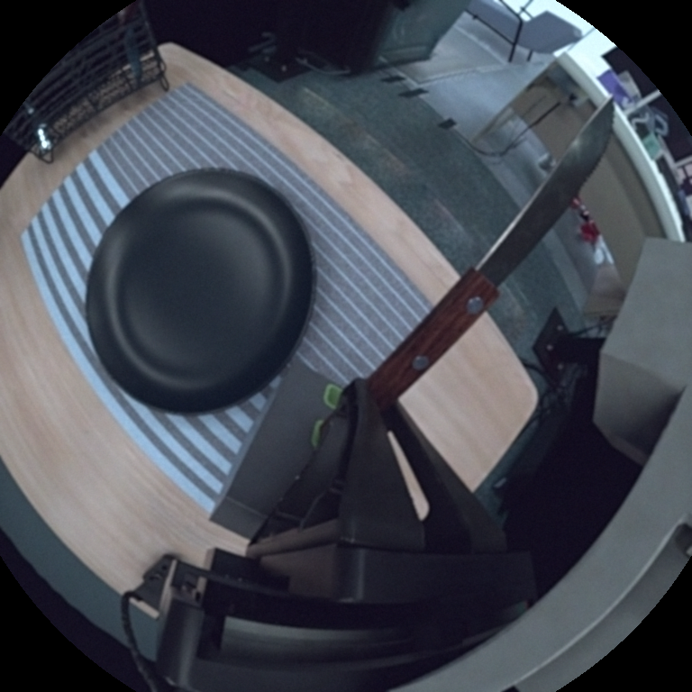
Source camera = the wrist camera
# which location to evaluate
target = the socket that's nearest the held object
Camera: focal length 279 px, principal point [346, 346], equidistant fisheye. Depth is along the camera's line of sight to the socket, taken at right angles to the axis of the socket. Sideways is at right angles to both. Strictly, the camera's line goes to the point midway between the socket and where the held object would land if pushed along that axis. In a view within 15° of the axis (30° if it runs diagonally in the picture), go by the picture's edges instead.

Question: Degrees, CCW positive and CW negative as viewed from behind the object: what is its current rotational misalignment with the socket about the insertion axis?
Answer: 13.0°
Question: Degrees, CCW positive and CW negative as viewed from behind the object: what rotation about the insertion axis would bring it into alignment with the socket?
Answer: -13.0°
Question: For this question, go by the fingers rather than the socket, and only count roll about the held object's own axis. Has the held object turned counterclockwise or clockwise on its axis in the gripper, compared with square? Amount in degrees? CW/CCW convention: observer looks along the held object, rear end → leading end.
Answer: 5.2 degrees counterclockwise
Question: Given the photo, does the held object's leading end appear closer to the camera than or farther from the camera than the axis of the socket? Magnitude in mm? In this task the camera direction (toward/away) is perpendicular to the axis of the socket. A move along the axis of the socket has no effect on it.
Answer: 7.1 mm closer
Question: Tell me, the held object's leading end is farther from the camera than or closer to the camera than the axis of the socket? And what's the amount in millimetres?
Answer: 7.1 mm closer
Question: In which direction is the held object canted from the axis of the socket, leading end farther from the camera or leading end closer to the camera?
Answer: farther
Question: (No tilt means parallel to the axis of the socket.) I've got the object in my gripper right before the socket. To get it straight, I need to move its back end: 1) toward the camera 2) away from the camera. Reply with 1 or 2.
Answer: 2
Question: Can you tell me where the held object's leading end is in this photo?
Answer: [330, 437]
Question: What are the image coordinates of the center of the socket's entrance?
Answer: [334, 441]
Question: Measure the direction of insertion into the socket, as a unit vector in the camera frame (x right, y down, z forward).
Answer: [-0.54, 0.71, 0.45]
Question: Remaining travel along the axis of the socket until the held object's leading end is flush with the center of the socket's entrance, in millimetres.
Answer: 6.5 mm
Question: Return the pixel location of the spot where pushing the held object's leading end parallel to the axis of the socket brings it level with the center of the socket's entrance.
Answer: [323, 444]
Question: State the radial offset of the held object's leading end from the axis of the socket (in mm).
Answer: 7.6
